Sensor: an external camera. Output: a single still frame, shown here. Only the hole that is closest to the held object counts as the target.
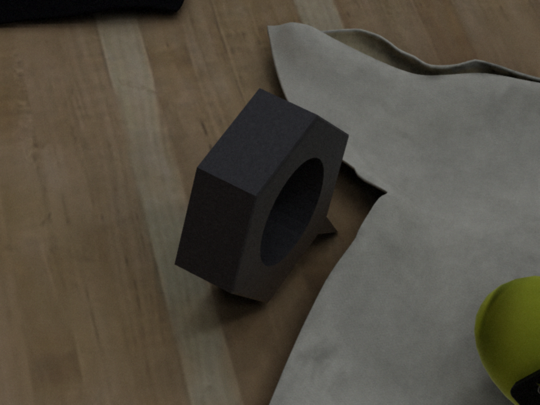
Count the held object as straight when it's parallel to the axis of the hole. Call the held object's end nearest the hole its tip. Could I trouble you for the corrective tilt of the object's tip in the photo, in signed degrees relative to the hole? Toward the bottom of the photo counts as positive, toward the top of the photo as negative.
+3.7°

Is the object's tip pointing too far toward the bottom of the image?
No

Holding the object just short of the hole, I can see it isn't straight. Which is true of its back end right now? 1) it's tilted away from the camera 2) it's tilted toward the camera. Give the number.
1
